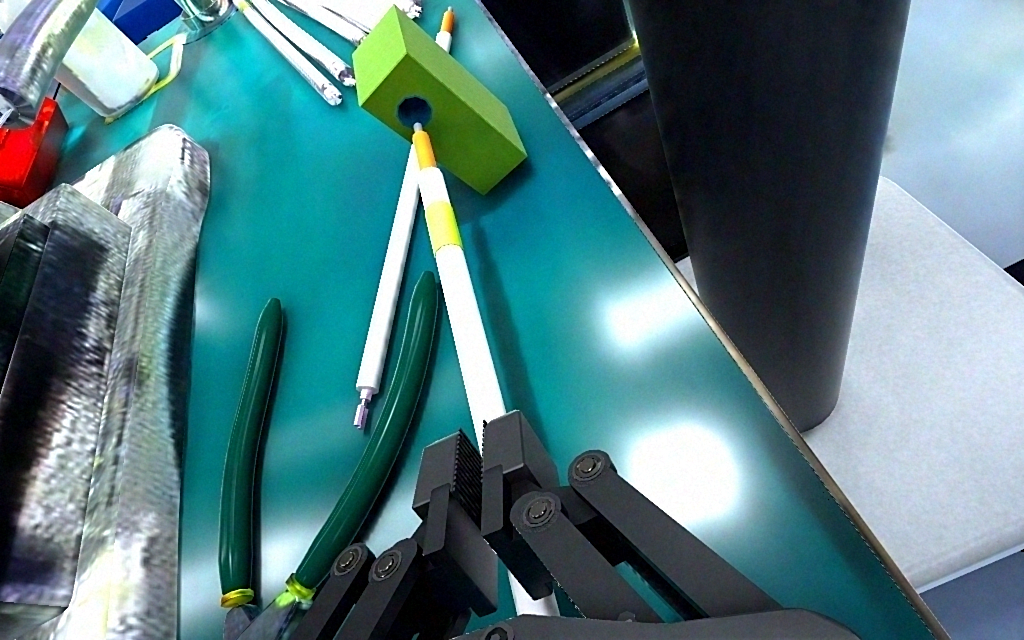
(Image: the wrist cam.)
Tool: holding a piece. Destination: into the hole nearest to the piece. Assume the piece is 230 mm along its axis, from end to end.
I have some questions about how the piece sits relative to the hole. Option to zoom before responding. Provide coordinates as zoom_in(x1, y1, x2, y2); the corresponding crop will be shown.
zoom_in(370, 90, 470, 190)
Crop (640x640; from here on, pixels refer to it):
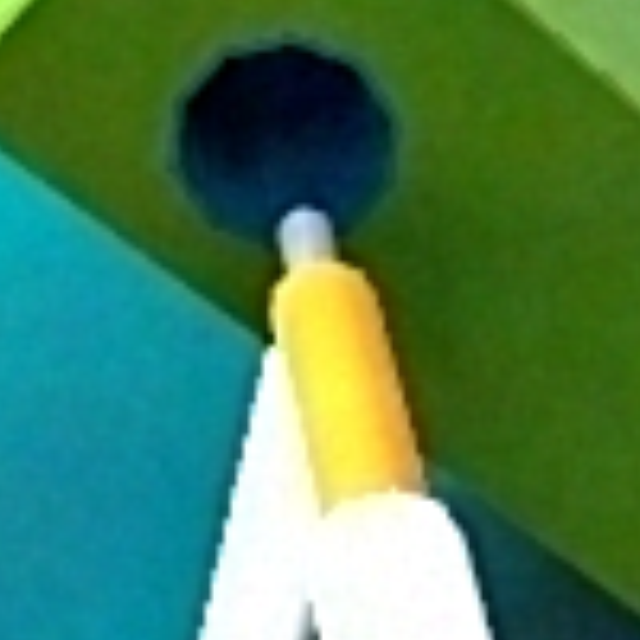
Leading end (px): (303, 226)
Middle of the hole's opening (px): (285, 144)
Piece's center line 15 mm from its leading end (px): (350, 414)
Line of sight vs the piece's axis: 36°
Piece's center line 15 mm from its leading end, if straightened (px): (344, 398)
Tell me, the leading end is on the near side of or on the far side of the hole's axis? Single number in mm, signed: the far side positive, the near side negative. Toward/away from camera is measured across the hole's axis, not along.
3.8
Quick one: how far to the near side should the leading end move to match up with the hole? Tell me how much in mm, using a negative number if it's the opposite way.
3.8
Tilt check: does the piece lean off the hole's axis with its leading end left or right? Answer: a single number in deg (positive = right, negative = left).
0
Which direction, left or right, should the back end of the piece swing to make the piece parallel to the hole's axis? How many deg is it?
0°
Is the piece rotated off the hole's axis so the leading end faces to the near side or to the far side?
Near side
